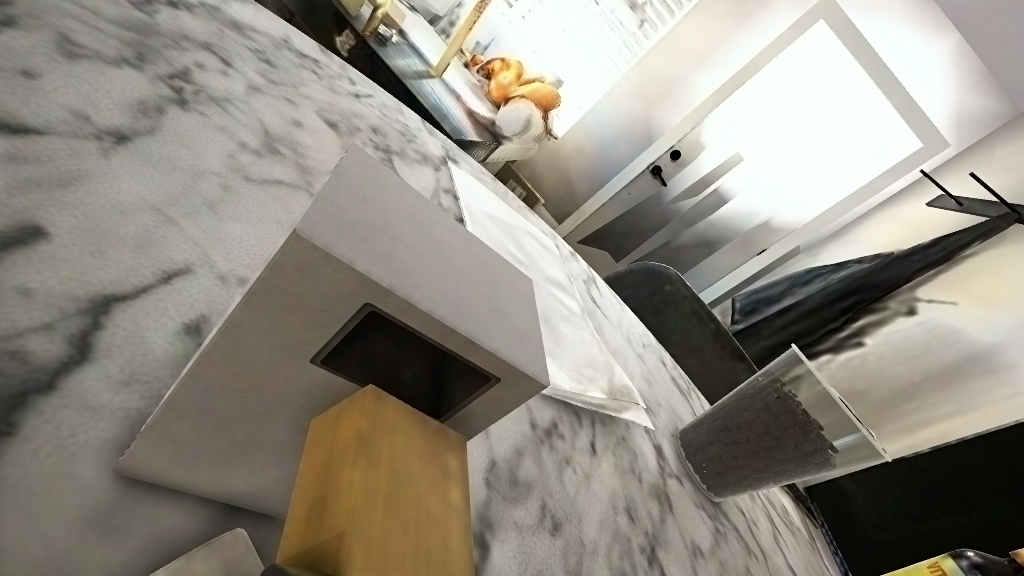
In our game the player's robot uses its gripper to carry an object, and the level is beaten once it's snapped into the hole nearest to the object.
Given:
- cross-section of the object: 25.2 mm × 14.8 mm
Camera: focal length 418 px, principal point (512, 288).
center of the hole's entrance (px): (409, 371)
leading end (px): (394, 428)
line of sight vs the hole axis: 50°
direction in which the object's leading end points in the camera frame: [-0.14, -0.64, 0.75]
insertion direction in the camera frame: [-0.07, -0.61, 0.79]
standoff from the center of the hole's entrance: 7 mm
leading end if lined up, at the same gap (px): (404, 403)

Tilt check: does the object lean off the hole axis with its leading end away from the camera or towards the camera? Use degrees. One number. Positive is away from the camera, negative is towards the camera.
-1

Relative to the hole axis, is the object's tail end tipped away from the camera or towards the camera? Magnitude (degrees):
1° away

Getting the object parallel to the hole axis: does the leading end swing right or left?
right

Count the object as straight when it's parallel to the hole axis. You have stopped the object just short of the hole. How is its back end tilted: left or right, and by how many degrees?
Right, 5°

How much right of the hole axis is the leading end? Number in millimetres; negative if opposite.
-1

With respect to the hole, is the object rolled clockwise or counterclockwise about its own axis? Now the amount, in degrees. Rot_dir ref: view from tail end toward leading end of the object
10° clockwise

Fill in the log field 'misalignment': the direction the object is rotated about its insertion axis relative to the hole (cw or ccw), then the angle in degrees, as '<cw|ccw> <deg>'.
cw 10

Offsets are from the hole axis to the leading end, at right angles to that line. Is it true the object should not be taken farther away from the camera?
Yes
